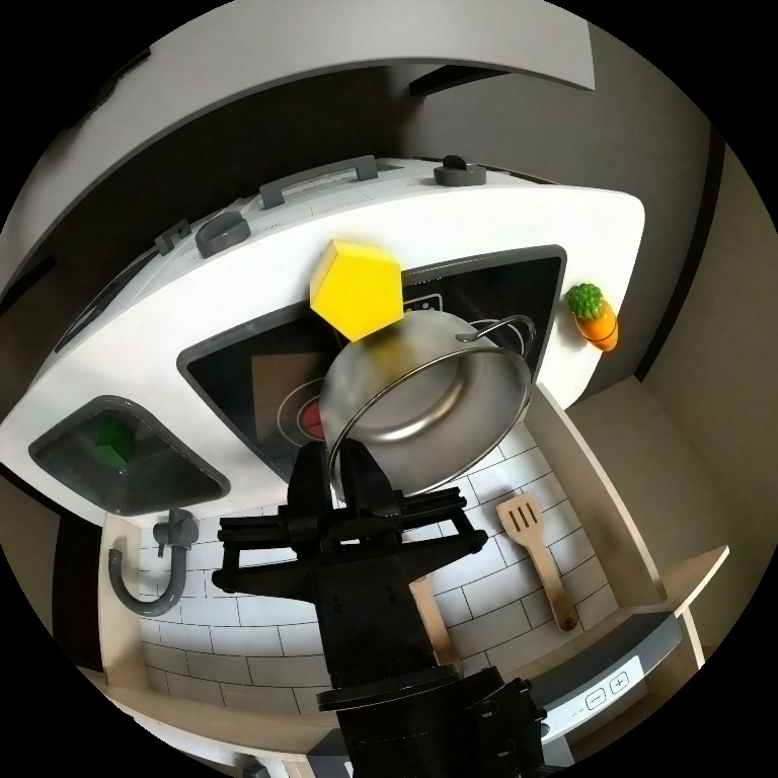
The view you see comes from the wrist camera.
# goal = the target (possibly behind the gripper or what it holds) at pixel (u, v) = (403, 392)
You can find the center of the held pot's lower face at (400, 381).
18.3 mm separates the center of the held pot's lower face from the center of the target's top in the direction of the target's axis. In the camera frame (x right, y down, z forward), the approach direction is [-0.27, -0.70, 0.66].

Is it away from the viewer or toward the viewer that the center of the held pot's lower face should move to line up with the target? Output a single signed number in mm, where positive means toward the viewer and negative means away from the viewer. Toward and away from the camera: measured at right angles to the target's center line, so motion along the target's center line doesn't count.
-33.8

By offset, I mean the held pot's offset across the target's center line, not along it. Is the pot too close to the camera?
Yes.

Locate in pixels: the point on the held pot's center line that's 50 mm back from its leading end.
(439, 440)

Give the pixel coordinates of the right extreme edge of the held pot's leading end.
(464, 346)

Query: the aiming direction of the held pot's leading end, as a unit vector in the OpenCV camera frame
[-0.38, -0.65, 0.66]

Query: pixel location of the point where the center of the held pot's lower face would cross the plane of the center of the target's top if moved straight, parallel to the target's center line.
(392, 362)

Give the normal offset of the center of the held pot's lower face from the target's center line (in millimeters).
33.8 mm
